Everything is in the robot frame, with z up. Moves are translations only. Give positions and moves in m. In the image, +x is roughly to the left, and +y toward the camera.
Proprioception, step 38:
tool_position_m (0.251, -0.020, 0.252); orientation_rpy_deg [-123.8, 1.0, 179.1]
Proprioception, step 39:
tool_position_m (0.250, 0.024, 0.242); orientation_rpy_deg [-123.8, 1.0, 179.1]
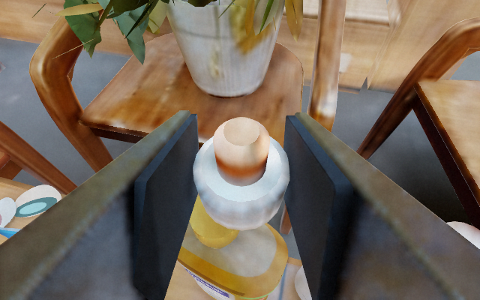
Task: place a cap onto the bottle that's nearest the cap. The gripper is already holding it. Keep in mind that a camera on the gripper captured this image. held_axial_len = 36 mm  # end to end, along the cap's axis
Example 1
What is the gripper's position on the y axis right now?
0.024
